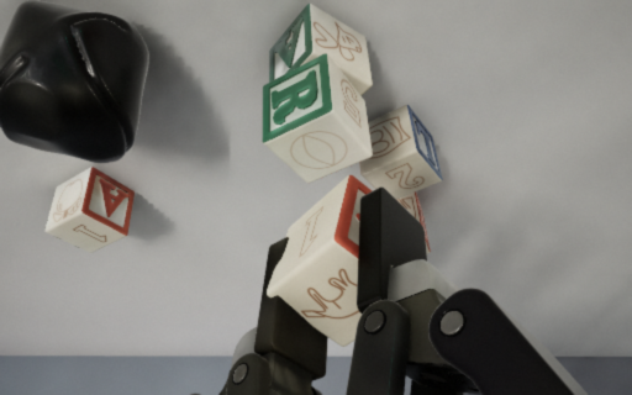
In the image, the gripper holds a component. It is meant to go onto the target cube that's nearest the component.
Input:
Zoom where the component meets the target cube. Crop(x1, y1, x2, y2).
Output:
crop(210, 30, 570, 390)
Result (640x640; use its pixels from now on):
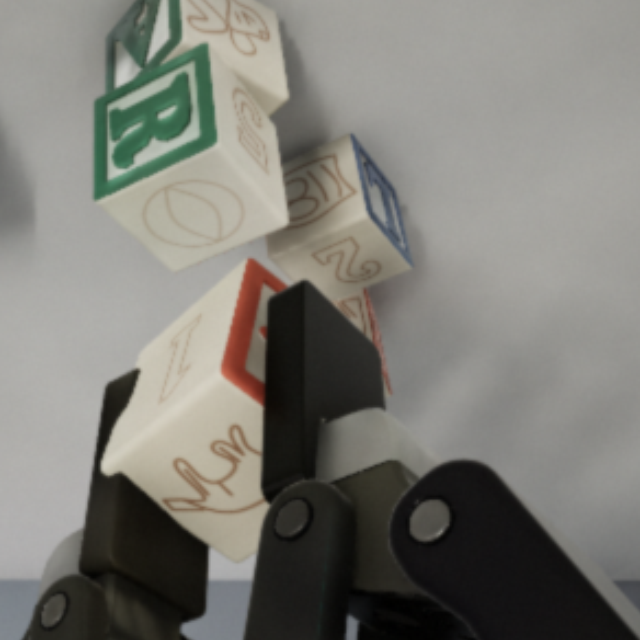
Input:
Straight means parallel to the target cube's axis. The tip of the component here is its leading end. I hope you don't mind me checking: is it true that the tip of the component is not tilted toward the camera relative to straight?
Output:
Yes
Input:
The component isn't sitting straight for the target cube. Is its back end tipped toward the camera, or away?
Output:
Toward
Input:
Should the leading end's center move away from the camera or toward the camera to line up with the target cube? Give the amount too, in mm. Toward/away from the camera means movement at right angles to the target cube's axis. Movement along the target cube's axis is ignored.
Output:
Away, 8 mm
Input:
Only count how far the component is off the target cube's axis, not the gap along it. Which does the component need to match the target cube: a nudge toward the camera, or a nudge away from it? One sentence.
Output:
It needs a nudge away from the camera.
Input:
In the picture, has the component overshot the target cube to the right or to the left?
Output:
It has overshot to the right.
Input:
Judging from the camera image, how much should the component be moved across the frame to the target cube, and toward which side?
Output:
9 mm toward the left
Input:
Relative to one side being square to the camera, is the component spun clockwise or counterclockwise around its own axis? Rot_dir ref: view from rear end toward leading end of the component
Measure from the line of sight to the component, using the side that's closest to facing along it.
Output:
Clockwise
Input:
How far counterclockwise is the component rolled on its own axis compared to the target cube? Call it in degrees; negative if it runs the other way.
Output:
20
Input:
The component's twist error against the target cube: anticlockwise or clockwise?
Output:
The twist error is anticlockwise.
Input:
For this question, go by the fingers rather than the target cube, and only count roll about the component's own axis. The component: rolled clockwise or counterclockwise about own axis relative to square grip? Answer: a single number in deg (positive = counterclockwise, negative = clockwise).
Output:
11
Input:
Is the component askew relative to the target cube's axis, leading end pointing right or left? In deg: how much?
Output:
Right, 12 degrees
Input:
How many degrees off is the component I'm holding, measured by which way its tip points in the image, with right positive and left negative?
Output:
12°
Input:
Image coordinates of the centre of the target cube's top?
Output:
[193, 215]
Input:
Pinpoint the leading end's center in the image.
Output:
[255, 352]
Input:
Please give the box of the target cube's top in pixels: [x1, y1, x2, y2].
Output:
[90, 142, 292, 276]
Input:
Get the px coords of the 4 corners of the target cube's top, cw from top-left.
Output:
[90, 202], [217, 142], [292, 227], [173, 276]
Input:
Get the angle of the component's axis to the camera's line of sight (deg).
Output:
41 degrees
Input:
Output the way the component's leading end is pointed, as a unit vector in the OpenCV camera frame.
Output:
[0.18, -0.60, 0.78]
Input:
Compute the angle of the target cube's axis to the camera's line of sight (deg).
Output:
50 degrees
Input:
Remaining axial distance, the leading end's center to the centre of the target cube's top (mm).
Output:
40 mm
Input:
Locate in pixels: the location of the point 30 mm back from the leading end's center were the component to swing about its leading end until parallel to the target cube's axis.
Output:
[273, 513]
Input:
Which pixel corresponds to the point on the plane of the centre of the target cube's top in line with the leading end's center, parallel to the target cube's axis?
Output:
[237, 184]
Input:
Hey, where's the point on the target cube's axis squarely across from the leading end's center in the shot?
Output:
[205, 380]
